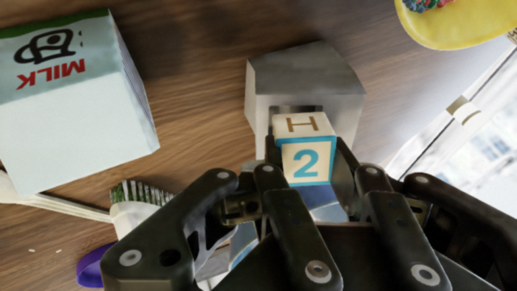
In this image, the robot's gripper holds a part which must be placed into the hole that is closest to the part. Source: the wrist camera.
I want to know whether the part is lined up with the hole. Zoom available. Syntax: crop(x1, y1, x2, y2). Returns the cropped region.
crop(240, 70, 360, 190)
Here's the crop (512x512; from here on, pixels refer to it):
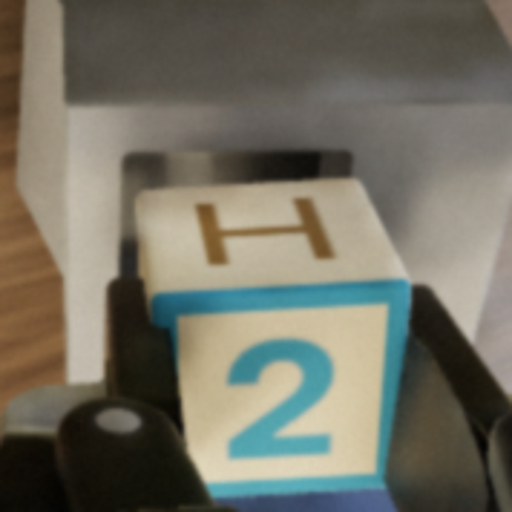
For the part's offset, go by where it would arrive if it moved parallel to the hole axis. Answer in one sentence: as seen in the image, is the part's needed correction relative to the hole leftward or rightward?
Its needed correction is leftward.
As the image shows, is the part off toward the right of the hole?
Yes
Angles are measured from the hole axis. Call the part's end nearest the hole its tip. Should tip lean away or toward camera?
toward
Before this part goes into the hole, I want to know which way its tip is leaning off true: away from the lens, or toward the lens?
Away from the lens
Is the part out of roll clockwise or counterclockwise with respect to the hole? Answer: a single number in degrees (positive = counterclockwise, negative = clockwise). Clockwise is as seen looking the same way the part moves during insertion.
3
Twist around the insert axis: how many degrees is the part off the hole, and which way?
3°, counterclockwise
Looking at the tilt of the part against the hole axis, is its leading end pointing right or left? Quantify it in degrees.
left, 2°
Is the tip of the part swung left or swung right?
It's swung left.
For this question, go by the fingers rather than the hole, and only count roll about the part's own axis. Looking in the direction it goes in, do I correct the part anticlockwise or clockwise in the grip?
clockwise
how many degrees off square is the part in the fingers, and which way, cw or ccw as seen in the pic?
6° ccw
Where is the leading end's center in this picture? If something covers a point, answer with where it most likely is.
(246, 279)
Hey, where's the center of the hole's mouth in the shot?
(229, 244)
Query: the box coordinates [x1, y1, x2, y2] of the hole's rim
[116, 150, 354, 327]
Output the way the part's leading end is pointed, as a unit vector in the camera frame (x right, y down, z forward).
[-0.02, -0.50, 0.86]
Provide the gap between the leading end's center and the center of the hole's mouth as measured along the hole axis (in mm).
9.2 mm
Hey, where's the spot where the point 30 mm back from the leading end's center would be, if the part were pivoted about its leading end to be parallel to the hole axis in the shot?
(275, 431)
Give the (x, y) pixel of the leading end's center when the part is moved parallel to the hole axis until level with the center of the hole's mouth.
(239, 240)
